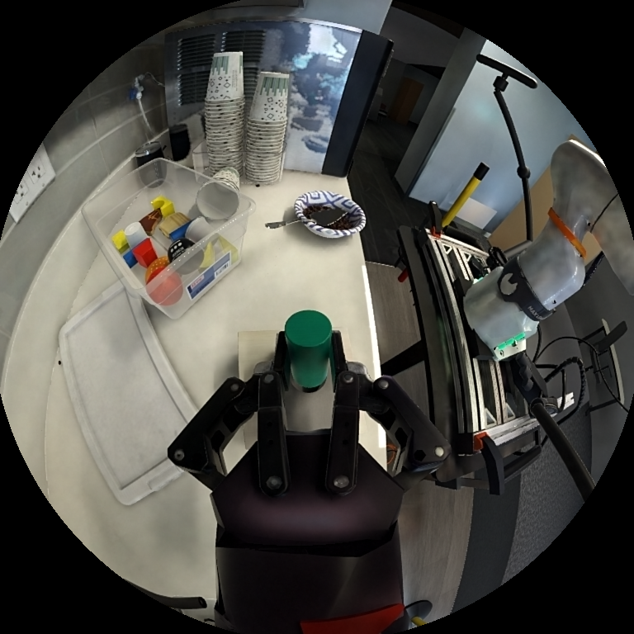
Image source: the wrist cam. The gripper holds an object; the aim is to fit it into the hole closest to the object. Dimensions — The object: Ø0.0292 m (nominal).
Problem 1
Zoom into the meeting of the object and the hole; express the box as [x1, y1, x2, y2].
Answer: [250, 320, 370, 440]
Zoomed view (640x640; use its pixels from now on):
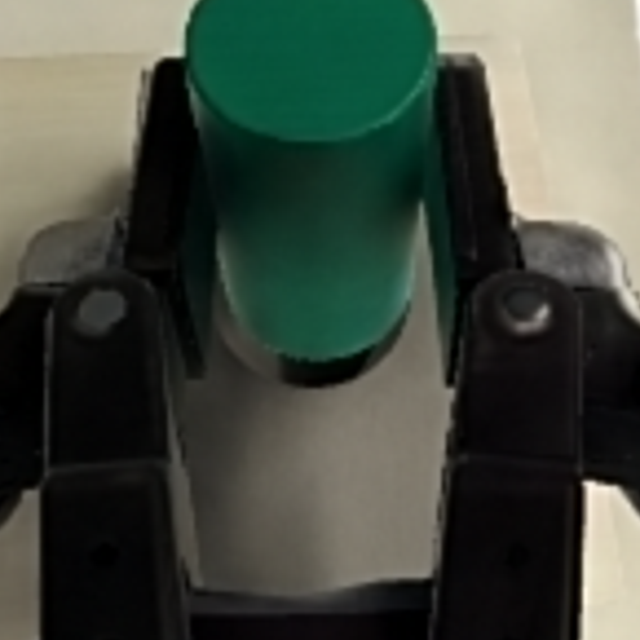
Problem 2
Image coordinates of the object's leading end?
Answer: (318, 275)
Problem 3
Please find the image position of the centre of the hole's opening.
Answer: (310, 286)
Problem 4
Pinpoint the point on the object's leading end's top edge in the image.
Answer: (319, 195)
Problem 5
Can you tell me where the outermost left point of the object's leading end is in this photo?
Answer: (224, 278)
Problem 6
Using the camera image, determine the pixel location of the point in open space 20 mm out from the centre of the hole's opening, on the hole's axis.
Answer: (332, 258)
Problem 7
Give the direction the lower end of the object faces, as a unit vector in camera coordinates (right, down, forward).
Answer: [-0.01, 0.65, 0.76]
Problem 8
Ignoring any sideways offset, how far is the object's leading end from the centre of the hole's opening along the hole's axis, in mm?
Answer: Hard to tell at this size: about 0 to 15 mm. A closer look would help.
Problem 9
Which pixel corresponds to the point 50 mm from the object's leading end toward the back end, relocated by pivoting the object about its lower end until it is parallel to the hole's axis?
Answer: (389, 181)
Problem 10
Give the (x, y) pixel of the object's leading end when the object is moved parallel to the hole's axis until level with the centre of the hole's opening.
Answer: (310, 286)
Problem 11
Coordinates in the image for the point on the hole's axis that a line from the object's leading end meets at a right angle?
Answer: (318, 276)
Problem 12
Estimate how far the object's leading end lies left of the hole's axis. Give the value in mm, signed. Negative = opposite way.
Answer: 0.0
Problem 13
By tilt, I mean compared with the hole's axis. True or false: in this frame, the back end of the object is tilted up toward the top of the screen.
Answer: True
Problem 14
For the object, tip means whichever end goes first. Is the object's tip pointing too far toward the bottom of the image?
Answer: Yes
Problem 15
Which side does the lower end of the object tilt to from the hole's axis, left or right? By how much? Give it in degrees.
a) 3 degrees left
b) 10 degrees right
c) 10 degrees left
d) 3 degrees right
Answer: b
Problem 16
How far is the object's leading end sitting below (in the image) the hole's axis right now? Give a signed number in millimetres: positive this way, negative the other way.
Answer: 0.0
